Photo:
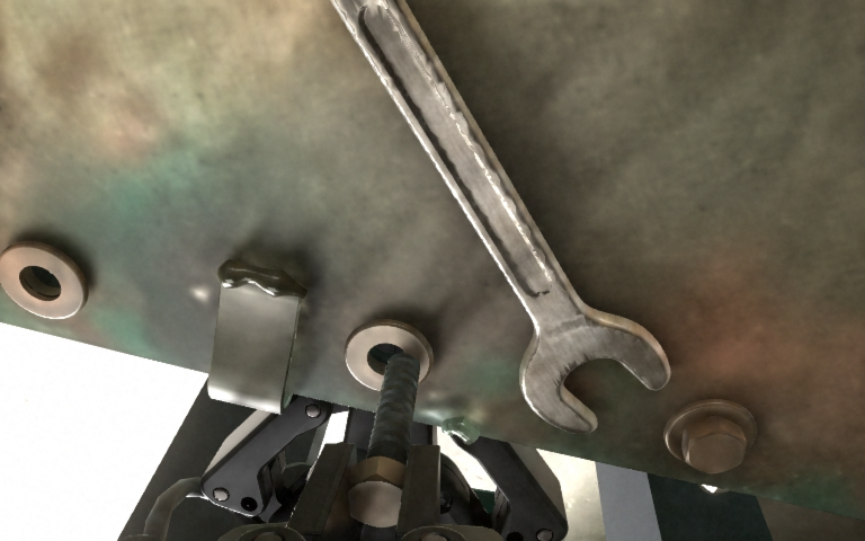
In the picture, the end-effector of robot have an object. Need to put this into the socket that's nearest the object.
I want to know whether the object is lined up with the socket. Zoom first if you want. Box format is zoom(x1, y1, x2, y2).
zoom(320, 320, 460, 460)
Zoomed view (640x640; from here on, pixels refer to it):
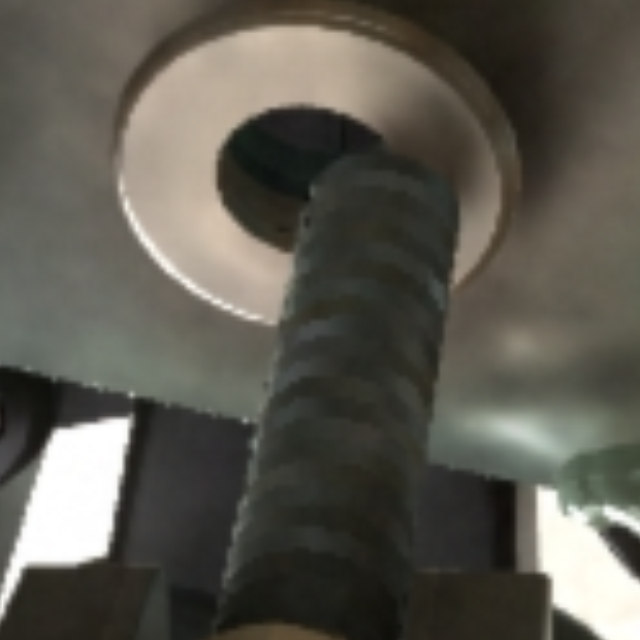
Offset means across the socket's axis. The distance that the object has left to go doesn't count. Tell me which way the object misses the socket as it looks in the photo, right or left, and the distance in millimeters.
Right, 4.4 millimeters
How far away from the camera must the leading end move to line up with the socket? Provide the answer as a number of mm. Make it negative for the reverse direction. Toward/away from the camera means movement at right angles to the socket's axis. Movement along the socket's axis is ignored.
-0.3
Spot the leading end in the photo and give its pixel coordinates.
(384,205)
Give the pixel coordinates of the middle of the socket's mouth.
(310,181)
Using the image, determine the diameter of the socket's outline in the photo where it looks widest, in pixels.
194 px
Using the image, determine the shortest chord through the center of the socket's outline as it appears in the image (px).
150 px
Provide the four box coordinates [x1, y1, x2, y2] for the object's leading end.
[306, 143, 461, 266]
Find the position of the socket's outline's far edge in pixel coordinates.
(295,255)
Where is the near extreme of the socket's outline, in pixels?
(326,106)
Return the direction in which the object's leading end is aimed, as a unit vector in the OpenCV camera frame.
[0.08, -0.52, 0.85]
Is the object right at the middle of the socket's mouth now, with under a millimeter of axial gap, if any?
yes
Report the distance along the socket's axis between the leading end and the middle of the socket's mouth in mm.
0.4 mm
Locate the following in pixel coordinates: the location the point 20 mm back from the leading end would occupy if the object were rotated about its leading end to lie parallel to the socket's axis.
(336,444)
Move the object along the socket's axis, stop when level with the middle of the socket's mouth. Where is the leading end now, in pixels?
(384,201)
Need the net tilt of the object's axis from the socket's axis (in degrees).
1 deg
